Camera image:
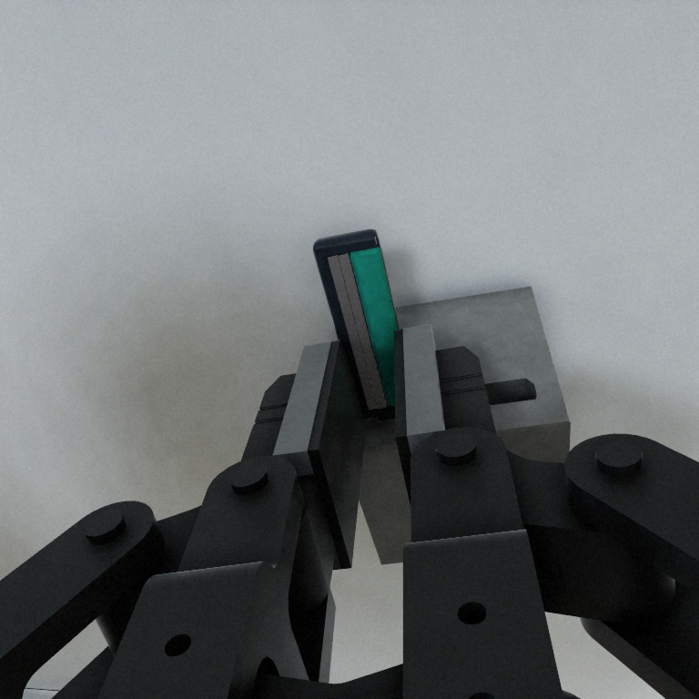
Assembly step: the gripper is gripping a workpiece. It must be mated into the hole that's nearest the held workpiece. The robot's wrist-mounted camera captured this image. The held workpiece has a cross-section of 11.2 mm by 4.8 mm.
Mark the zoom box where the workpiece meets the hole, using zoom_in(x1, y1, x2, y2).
zoom_in(250, 260, 540, 550)
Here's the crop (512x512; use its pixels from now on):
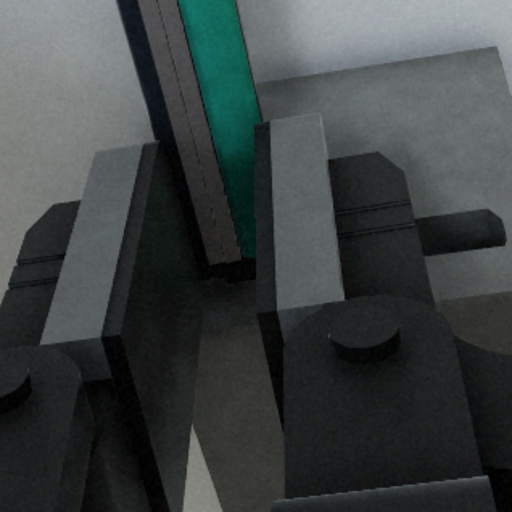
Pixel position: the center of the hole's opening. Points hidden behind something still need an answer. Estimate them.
[258, 259]
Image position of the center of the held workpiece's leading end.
[243, 263]
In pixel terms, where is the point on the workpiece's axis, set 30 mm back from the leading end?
[186, 36]
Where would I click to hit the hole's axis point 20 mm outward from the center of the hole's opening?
[230, 140]
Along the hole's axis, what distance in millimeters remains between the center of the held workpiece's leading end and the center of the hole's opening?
4.2 mm
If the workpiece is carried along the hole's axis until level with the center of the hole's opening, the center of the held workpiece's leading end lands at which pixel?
[248, 286]
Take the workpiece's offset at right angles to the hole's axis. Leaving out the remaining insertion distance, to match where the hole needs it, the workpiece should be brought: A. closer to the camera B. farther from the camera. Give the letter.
B
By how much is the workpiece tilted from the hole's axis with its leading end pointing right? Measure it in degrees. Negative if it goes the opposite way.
0
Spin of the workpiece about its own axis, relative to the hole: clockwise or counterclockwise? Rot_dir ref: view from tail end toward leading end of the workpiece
clockwise
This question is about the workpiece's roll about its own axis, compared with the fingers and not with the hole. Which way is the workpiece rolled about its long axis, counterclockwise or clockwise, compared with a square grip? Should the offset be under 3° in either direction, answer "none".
none
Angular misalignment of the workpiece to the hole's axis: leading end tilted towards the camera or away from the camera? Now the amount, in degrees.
towards, 10°
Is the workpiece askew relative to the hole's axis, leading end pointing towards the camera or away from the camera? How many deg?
towards, 10°
